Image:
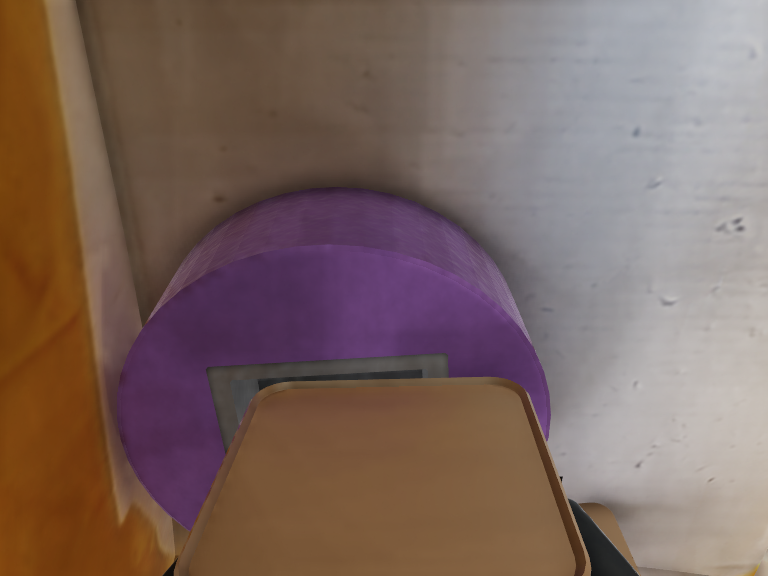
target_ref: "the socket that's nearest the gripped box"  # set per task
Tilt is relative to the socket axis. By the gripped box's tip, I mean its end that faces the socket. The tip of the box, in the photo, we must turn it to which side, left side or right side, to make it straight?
left
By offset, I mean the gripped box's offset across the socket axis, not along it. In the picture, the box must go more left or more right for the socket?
More left
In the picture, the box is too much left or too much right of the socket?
Too much right
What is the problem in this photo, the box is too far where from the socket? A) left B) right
B
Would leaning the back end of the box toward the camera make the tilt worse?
Yes
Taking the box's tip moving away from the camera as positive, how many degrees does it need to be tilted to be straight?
-8.4°
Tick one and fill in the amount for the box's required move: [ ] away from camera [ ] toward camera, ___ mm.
Away from camera, 23.8 mm
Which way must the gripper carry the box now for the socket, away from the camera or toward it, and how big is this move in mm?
Away from the camera, 23.8 mm.
